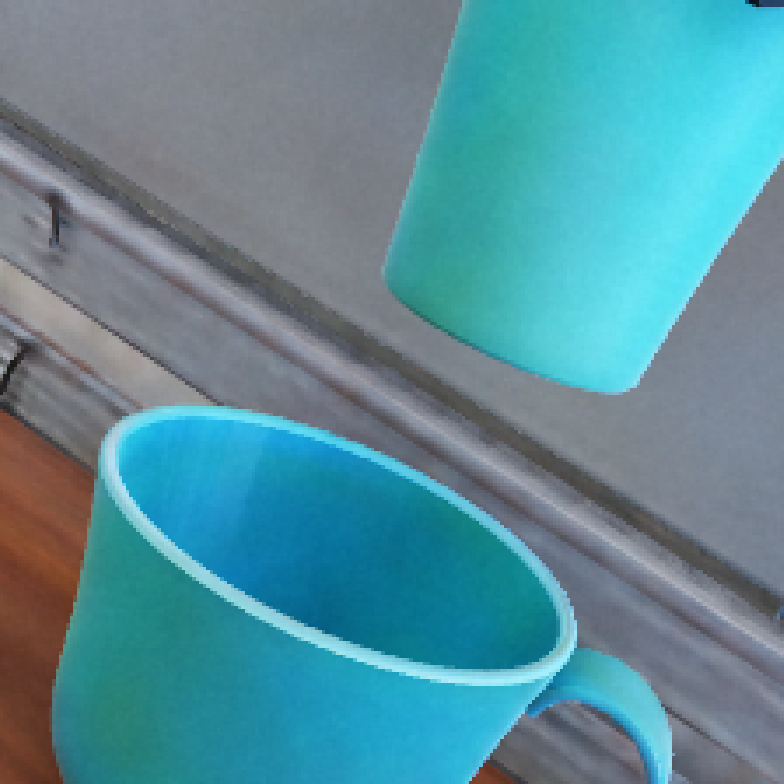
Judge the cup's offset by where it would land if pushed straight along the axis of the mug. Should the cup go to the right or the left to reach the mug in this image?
The left
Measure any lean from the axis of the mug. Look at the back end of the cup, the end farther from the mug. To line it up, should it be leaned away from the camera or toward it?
Toward it
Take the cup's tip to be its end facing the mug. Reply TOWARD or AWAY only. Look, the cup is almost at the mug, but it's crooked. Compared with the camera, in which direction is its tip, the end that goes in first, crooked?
TOWARD
